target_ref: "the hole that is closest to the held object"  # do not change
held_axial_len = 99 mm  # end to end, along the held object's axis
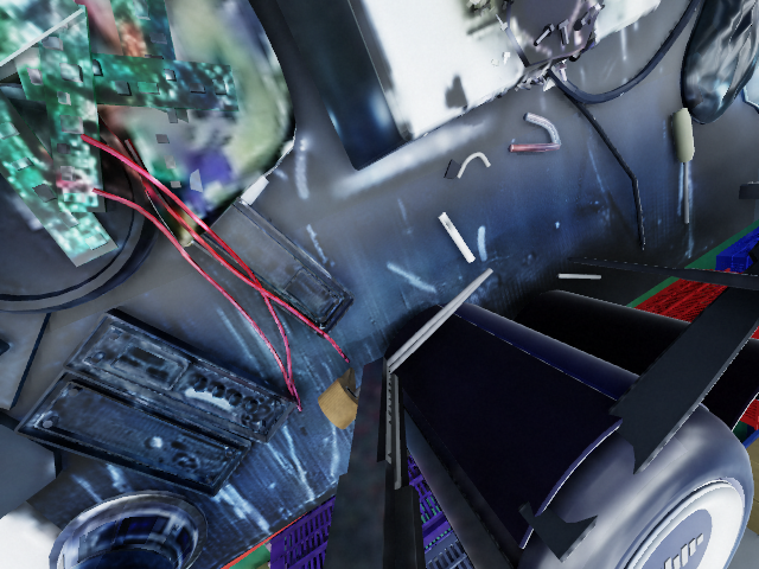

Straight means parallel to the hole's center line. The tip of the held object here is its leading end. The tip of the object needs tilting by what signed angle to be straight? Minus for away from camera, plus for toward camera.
+4°
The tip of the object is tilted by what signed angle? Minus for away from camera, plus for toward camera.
-4°
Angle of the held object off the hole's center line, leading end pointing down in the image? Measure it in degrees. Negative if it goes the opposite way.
-1
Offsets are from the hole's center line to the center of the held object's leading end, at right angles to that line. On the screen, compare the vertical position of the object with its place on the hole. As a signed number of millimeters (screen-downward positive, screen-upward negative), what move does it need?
-3.5 mm
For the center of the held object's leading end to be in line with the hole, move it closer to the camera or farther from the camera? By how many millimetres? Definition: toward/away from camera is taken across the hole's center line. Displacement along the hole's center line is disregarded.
Hard to tell from this view: probably between 1.0 mm closer and 11.0 mm farther. A closer look or another angle would help.
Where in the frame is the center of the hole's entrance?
(351, 392)
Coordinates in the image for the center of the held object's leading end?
(357, 396)
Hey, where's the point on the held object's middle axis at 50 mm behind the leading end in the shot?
(425, 332)
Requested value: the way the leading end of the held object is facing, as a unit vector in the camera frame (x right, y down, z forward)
[-0.73, 0.69, -0.02]
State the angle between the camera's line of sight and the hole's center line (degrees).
77°
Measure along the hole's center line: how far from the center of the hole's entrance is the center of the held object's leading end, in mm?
1.4 mm
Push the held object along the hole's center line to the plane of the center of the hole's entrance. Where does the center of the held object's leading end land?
(355, 398)
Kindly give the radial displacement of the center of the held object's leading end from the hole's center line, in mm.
4.1 mm
